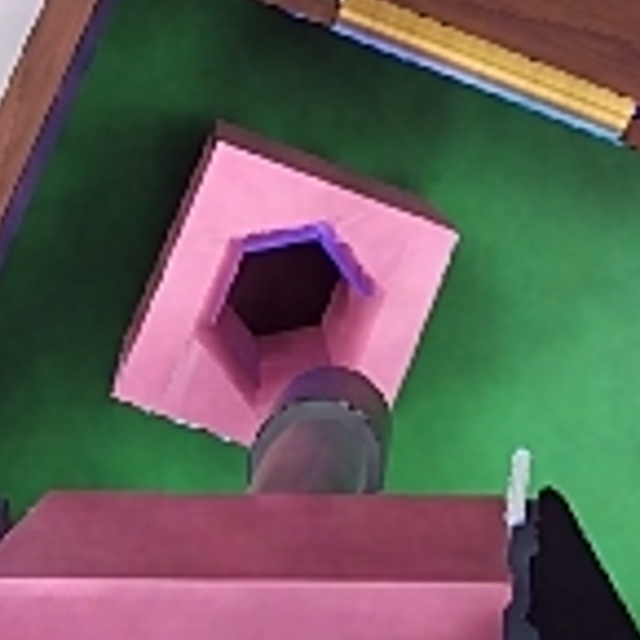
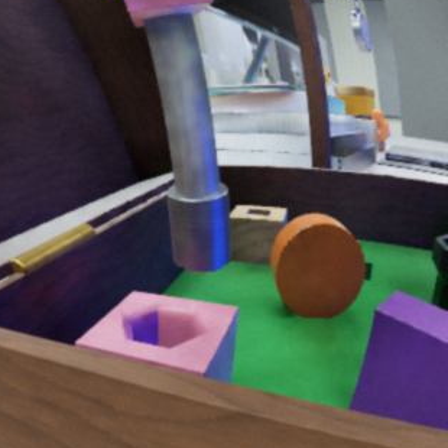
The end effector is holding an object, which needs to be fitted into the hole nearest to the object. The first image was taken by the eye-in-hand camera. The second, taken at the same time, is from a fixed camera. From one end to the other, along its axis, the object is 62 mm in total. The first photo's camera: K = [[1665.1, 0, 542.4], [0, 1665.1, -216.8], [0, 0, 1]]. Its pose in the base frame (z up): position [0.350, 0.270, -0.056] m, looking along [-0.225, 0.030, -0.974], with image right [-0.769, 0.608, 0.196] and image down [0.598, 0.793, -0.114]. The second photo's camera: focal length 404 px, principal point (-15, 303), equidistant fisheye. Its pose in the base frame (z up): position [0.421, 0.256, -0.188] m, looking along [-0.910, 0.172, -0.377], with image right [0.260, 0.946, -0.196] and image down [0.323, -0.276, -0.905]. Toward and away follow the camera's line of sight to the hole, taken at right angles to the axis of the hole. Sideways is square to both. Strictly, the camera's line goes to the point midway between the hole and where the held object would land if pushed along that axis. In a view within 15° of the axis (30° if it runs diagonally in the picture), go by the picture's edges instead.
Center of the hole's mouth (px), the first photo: (290, 313)
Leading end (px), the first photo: (330, 430)
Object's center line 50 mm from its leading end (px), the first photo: (261, 616)
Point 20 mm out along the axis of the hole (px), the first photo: (301, 359)
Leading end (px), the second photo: (202, 258)
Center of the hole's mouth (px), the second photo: (163, 323)
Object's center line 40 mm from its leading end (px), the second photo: (172, 40)
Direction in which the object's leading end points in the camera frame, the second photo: [0.29, 0.83, 0.48]
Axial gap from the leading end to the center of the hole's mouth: 1.21 cm
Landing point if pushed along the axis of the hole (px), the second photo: (201, 315)
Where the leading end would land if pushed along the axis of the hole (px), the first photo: (321, 397)
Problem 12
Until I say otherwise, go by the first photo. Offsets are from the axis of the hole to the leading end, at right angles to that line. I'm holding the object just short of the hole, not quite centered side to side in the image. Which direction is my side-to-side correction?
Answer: Leftward.
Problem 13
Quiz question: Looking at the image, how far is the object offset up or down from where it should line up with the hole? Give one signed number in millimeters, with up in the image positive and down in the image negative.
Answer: -8.1 mm
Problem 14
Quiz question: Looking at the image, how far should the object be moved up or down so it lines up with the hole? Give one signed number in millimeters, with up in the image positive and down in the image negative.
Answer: +8.1 mm
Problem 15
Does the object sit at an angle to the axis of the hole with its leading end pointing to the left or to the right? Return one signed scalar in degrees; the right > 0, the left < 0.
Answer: 9
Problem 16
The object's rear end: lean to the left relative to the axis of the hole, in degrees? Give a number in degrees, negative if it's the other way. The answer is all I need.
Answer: 9
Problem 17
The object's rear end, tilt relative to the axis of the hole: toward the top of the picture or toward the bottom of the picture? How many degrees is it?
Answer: Up, 2°
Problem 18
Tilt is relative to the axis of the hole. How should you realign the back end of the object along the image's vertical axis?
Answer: Tilt it down
